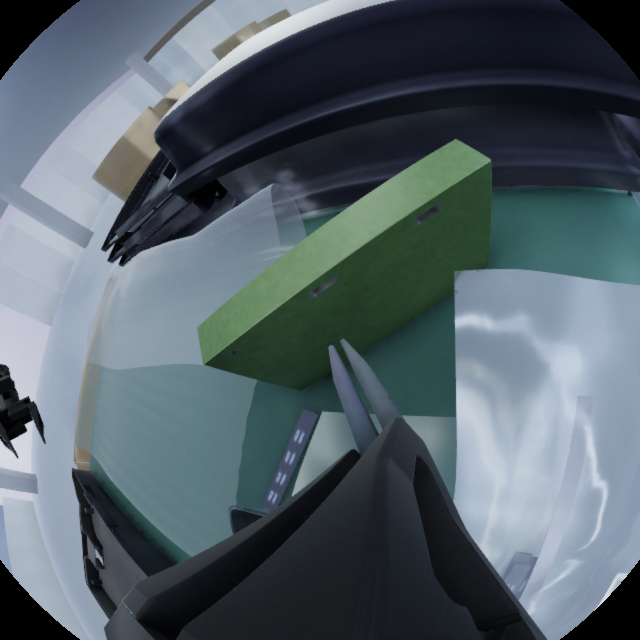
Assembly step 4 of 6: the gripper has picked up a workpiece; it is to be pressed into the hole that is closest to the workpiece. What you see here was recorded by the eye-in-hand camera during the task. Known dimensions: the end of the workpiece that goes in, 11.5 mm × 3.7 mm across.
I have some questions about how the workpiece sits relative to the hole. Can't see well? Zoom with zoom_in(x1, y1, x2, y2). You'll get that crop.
zoom_in(260, 240, 470, 450)
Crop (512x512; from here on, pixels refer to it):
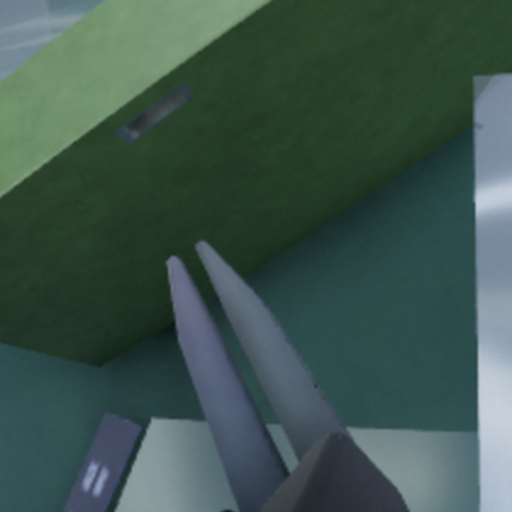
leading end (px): (185, 247)
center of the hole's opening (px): (155, 114)
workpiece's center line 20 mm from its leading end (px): (237, 353)
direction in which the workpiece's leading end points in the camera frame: [-0.36, -0.75, 0.56]
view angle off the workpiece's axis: 62 deg
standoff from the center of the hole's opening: 24.7 mm
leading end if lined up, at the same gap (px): (215, 223)
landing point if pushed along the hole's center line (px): (129, 138)
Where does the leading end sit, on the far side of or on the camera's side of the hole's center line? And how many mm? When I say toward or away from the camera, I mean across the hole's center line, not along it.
2.9 mm to the far side
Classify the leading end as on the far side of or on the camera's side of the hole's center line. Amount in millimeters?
2.9 mm to the far side
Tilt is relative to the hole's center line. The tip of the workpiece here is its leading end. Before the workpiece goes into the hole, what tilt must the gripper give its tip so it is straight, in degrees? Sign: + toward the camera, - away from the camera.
+2°
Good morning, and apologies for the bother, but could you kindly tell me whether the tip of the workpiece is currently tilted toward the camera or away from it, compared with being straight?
Away
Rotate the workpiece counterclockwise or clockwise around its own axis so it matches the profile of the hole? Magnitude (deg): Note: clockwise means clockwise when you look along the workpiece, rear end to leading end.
1 deg counterclockwise
